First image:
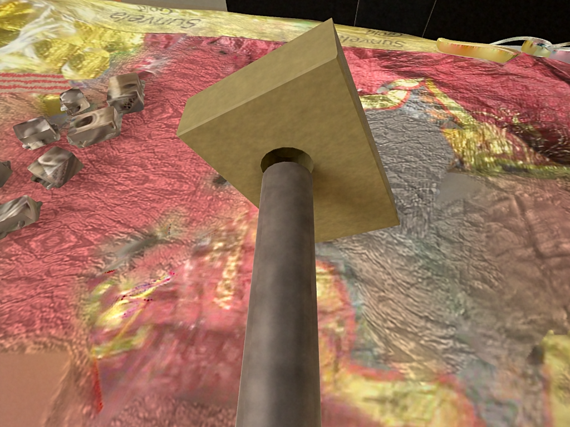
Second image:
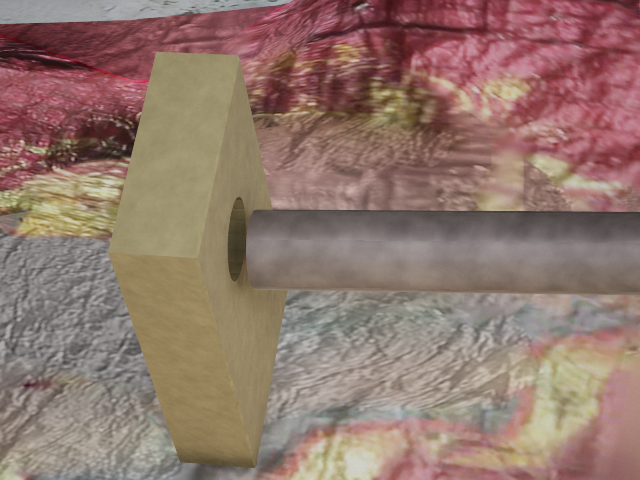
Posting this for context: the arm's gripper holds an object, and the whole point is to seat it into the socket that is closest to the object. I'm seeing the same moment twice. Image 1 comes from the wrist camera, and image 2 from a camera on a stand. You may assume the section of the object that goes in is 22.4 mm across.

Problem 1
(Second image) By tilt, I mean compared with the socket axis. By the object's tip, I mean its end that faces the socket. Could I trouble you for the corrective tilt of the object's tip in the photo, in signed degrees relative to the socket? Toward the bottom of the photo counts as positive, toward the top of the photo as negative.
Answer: -3°
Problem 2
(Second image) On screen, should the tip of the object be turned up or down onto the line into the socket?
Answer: up
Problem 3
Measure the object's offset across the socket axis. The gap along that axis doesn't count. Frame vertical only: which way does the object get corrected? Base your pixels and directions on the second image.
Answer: Toward the top
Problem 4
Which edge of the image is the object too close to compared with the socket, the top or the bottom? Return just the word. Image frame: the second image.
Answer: bottom
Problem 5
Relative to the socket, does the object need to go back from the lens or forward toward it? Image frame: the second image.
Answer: Forward toward the lens, 1.7 mm.
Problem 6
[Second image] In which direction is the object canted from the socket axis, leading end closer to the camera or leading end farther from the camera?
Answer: farther
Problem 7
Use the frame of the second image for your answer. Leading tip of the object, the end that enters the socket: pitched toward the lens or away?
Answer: Away
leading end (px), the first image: (287, 180)
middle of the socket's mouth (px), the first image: (287, 166)
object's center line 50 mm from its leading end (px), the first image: (283, 289)
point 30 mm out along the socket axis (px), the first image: (286, 225)
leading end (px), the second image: (255, 249)
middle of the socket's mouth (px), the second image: (236, 239)
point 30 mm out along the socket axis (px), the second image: (343, 245)
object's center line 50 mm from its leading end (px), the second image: (433, 251)
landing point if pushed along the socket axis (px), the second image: (237, 248)
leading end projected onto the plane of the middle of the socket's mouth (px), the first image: (287, 171)
